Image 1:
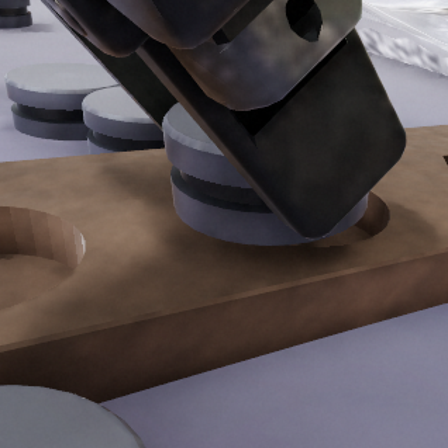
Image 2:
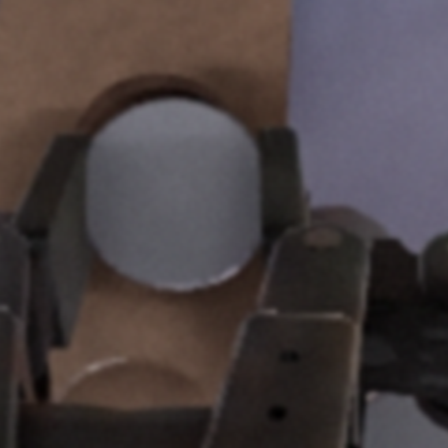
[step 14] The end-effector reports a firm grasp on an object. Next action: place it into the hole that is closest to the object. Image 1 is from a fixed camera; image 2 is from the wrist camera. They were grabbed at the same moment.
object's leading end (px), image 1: (272, 202)
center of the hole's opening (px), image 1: (302, 204)
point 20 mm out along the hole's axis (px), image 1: (310, 102)
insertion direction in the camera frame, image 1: [-0.10, 0.85, 0.51]
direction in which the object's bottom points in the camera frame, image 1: [-0.04, 0.84, 0.55]
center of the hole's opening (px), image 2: (156, 155)
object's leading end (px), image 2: (181, 201)
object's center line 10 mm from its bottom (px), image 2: (176, 195)
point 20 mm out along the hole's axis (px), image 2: (143, 129)
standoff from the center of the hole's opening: 4 mm
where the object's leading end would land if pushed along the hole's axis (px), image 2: (184, 205)
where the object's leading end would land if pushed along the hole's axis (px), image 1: (271, 224)
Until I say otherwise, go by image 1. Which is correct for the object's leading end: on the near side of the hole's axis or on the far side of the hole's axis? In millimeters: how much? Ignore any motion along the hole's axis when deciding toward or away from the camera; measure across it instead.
10 mm to the near side
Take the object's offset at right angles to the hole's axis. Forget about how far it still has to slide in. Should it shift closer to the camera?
No
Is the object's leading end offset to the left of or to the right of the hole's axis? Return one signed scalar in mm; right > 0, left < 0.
-6
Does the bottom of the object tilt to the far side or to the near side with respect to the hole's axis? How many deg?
2° to the far side
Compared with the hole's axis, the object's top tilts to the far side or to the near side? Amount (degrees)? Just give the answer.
2° to the near side
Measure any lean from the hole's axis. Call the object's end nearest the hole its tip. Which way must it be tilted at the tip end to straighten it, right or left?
left
